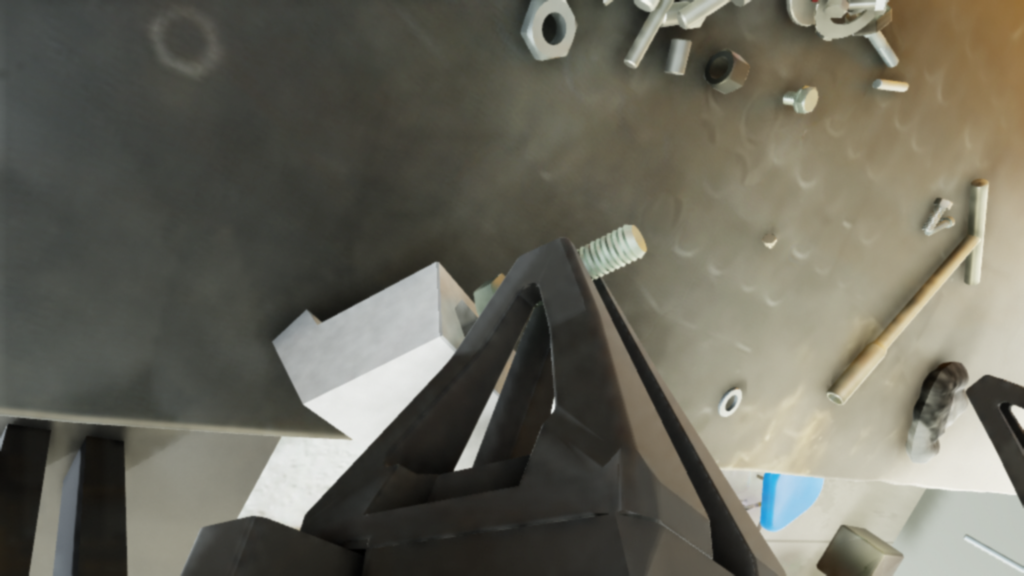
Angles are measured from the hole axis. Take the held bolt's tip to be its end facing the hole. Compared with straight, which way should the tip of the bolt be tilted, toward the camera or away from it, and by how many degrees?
Toward the camera, 15°

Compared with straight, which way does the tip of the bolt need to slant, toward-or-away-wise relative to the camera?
Toward the camera

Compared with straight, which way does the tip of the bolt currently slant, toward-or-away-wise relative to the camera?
Away from the camera

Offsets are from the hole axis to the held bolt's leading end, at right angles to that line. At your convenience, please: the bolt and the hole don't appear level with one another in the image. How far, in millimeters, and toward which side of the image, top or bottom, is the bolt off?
Toward the top, 1.9 mm

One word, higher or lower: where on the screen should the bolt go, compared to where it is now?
lower

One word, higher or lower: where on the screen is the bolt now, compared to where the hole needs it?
higher
